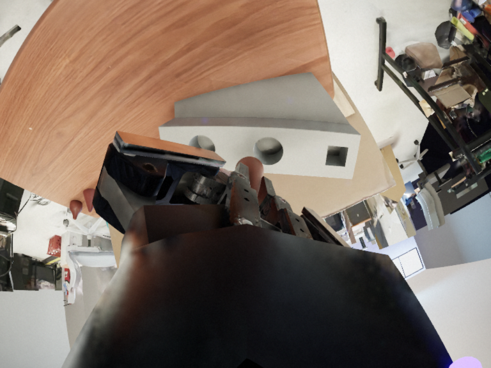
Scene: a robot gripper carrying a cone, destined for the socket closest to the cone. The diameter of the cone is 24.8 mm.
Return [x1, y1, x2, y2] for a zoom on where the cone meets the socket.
[200, 110, 300, 210]
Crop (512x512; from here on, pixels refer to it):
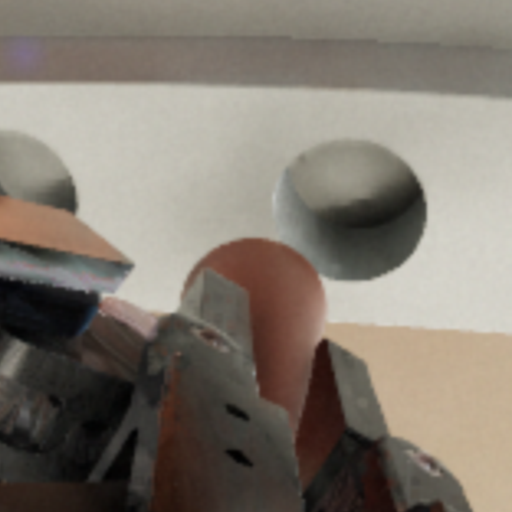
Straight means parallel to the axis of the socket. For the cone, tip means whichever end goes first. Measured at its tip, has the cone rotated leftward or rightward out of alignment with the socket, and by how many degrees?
Leftward, 7°
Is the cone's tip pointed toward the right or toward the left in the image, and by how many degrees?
Toward the left, 7°
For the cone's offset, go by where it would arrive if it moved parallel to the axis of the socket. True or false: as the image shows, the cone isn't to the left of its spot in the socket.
False
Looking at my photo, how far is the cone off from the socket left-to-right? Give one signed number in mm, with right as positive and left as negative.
-12 mm
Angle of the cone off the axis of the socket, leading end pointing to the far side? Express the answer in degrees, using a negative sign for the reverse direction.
13
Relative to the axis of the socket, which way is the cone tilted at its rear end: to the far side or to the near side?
Near side
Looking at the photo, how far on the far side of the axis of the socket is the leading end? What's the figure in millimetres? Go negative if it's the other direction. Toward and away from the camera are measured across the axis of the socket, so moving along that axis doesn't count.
8
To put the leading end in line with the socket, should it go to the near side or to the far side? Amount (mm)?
Near side, 8 mm
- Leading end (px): (253, 309)
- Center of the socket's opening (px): (349, 212)
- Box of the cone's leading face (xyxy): [179, 237, 327, 379]
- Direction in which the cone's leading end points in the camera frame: [0.00, -0.32, 0.95]
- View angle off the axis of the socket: 22°
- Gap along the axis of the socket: 34 mm
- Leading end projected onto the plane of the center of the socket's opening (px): (278, 233)
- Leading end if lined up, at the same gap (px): (335, 286)
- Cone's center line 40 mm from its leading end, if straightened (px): (211, 437)
